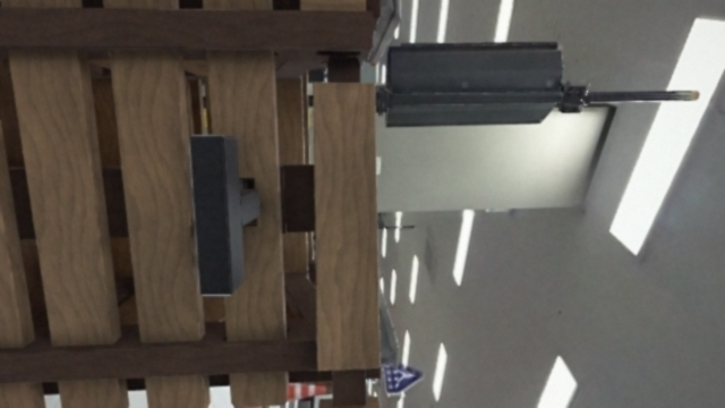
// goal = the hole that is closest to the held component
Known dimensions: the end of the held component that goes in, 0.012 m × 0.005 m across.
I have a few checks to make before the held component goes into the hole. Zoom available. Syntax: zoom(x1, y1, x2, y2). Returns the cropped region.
zoom(270, 30, 440, 200)
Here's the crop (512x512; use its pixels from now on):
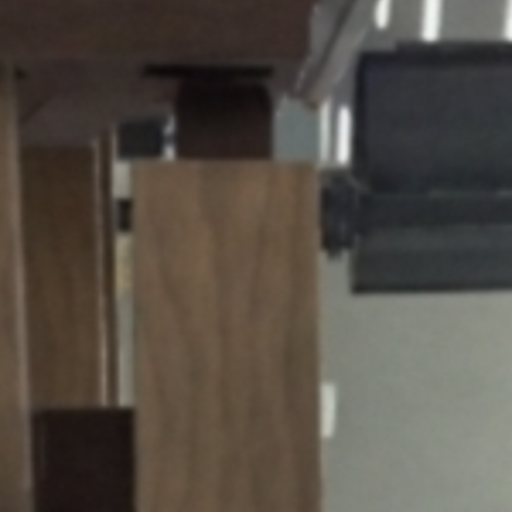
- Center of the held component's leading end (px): (222, 88)
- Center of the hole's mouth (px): (205, 71)
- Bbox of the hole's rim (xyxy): [141, 65, 269, 77]
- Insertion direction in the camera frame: [-0.01, -0.99, -0.16]
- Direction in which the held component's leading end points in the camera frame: [-0.02, -1.00, 0.02]

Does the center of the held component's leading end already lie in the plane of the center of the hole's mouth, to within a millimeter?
Yes
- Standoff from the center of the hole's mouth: 0.7 mm
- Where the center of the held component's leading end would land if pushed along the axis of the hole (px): (222, 81)
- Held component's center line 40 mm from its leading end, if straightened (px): (227, 417)

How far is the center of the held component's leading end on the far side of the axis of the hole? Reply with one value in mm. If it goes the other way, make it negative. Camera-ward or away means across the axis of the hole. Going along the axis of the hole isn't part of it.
5.4

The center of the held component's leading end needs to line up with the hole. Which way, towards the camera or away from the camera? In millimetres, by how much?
Towards, 5.4 mm

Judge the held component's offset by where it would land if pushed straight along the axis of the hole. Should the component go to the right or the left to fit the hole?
It should go to the left.

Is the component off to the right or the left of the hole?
It's off to the right.

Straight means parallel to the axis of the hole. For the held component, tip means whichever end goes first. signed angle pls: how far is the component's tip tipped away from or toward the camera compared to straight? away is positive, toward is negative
+11°

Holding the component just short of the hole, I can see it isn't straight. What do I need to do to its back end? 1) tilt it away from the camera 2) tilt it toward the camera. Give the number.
1
